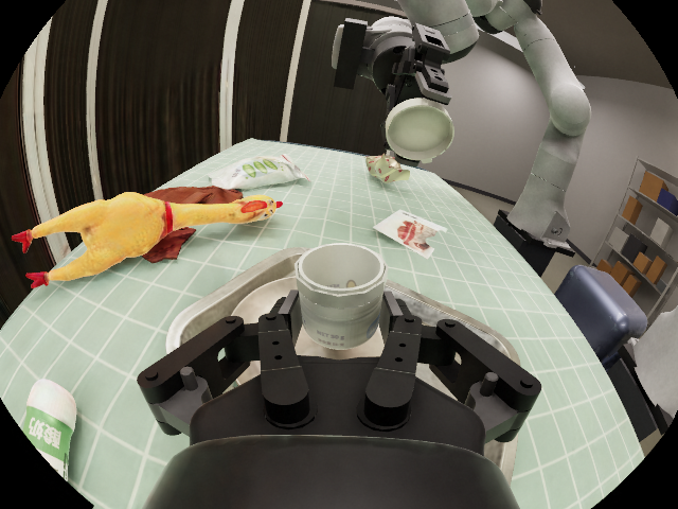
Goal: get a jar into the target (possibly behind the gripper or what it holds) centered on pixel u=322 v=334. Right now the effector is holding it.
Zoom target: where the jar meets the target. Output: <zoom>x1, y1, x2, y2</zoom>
<zoom>170, 139, 540, 509</zoom>
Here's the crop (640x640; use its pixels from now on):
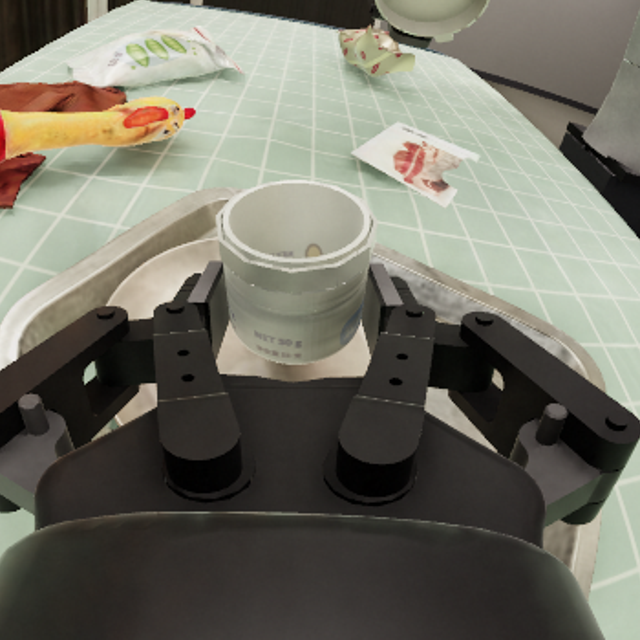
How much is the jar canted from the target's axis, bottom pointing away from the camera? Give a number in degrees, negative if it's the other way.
0
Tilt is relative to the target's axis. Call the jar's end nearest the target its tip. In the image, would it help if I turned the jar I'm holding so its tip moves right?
No
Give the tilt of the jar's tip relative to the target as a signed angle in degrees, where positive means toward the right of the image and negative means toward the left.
+10°
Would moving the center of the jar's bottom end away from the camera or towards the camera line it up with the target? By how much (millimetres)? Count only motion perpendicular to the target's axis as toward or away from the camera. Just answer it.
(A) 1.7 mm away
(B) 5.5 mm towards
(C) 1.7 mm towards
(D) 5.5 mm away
D
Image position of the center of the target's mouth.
x=263, y=339
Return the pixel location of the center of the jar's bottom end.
x=295, y=319
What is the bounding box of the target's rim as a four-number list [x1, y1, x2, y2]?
[99, 237, 418, 493]
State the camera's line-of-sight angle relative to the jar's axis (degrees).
43 degrees
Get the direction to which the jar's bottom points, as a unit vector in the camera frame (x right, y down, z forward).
[0.00, 0.86, 0.52]
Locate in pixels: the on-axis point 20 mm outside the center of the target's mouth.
x=270, y=306
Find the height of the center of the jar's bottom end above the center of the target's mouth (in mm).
22.3 mm
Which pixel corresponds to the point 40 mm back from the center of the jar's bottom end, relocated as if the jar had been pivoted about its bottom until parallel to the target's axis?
x=317, y=234
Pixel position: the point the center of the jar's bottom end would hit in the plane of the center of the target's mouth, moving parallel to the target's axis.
x=285, y=354
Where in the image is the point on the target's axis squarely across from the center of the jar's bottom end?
x=271, y=302
